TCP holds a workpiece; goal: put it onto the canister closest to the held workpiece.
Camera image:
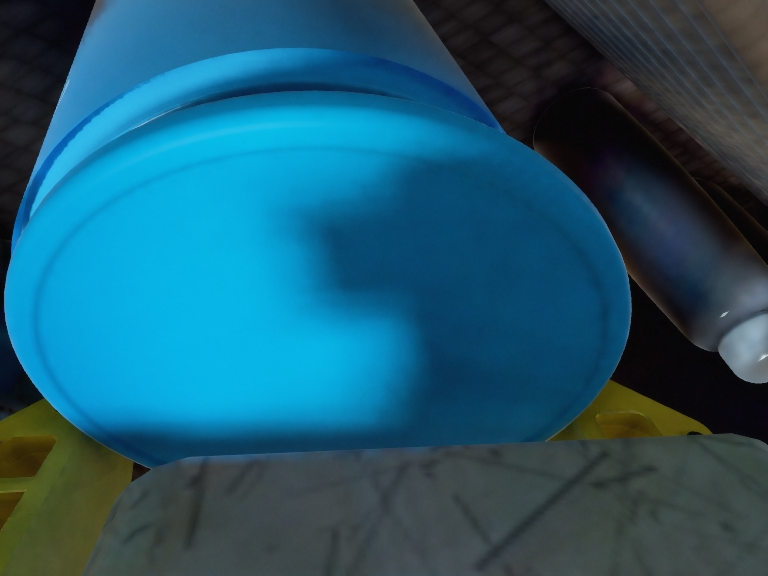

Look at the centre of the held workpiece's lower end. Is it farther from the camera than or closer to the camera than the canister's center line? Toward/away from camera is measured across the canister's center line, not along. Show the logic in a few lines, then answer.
Leading end at [332, 355], canister at [303, 307]
Gap along the axis ≈ 11.7 mm
Pushed straight on, it lands at [323, 307]
Its miss has a component of 3.4 px farther from the camera
Scale that way ≈ 3.51 px/mm
Offset = 3.4 / 3.51 = 1.0 mm
So: Farther
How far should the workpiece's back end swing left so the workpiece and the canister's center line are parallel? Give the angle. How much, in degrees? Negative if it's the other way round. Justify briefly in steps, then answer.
Leading end at [332, 355]
10 mm back along its center line: [331, 403]
If it were straight, that would be at [341, 402]
The difference has a component of 10.3 px left
At about 6.06 px/mm, that's 10.3 / 6.06 = 1.7 mm
Its back end leans asin(1.7 / 10) = 10° that way, so its leading end points right
So: -10
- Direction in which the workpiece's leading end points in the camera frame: [-0.05, -0.72, 0.69]
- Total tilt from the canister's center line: 10 degrees
